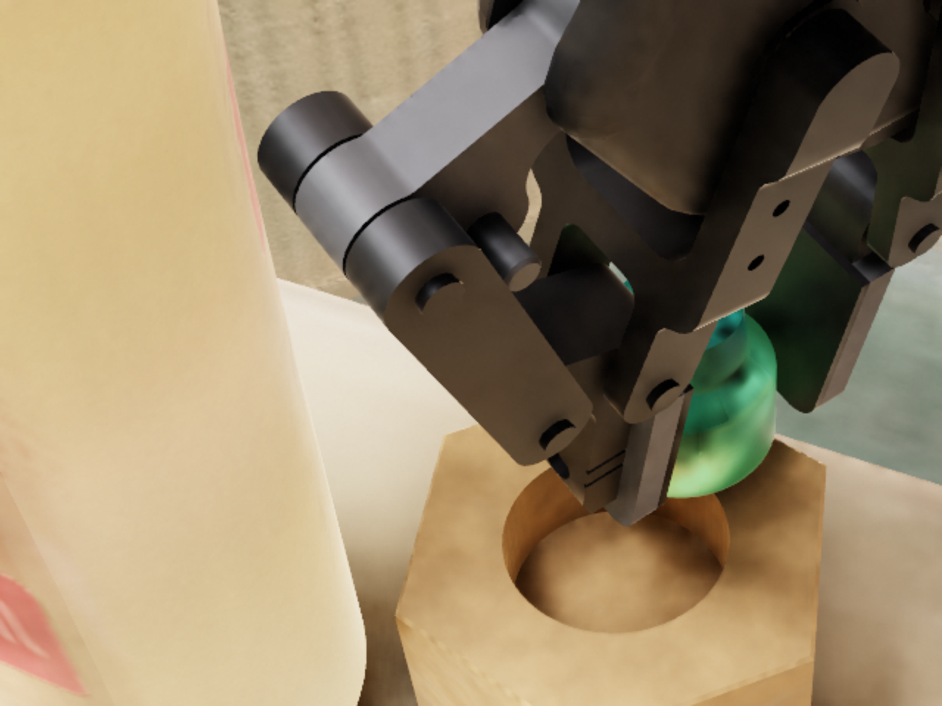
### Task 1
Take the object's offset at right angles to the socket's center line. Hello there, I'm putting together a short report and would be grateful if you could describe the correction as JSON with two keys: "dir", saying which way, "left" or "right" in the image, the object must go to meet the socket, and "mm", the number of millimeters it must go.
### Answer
{"dir": "left", "mm": 11.4}
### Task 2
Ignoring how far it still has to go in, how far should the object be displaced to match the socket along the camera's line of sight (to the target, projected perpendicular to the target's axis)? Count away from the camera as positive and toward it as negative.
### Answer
-20.2 mm
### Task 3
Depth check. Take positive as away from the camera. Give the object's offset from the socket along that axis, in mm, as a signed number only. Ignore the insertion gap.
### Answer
+20.2
